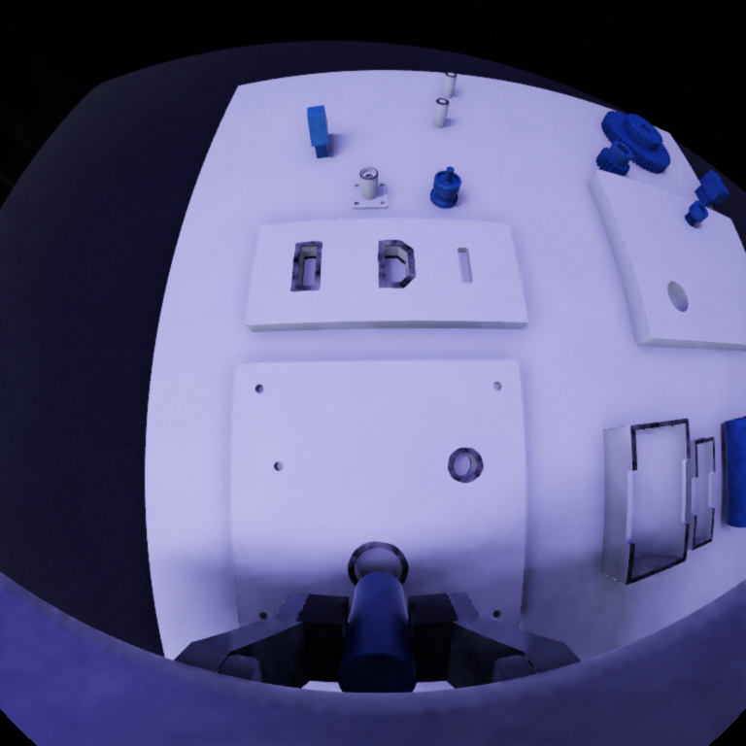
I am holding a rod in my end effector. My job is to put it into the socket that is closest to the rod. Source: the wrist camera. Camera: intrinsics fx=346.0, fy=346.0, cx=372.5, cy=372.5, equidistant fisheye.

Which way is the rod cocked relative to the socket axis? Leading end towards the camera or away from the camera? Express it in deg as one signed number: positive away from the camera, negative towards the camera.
-1

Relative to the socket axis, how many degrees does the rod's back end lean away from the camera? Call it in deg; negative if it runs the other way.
1

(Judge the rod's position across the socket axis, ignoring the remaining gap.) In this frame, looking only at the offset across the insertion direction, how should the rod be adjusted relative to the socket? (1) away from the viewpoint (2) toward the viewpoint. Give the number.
2

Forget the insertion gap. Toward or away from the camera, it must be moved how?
Toward the camera

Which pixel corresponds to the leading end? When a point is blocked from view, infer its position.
(379,592)

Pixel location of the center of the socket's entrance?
(378,569)

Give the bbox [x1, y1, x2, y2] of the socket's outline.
[354, 548, 402, 590]

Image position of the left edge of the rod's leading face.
(354,591)

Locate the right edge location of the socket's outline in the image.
(402,569)

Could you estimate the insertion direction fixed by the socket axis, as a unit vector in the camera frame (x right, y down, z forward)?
[0.02, 0.22, 0.97]

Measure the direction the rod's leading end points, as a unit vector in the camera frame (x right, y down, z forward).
[0.02, 0.21, 0.98]

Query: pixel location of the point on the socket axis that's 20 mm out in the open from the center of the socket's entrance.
(378,590)

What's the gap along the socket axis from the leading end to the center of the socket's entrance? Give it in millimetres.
13.4 mm

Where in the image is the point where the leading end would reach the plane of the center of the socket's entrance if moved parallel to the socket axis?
(379,578)
